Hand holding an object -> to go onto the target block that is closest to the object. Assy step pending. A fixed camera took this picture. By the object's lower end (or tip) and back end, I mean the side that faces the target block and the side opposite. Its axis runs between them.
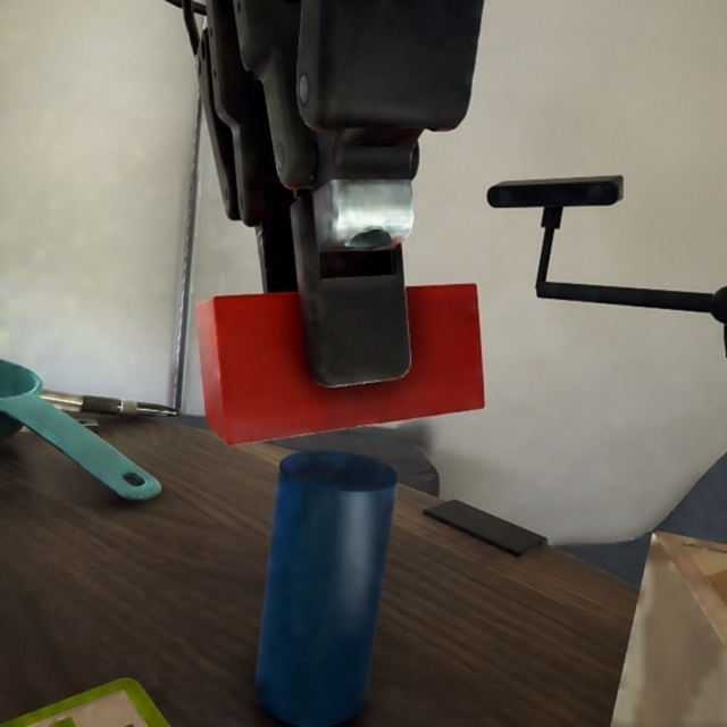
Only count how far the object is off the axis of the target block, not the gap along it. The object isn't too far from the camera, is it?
No, it isn't.
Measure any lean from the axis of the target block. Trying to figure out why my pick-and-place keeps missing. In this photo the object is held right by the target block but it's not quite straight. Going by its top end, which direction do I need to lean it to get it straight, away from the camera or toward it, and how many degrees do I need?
Toward the camera, 5°
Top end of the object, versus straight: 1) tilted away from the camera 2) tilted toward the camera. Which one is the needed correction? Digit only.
2
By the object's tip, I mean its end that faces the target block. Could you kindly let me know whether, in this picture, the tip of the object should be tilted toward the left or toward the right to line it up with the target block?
The tip should be tilted toward the left.
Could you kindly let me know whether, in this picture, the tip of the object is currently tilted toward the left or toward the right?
The tip is tilted toward the right.
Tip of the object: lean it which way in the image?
Left
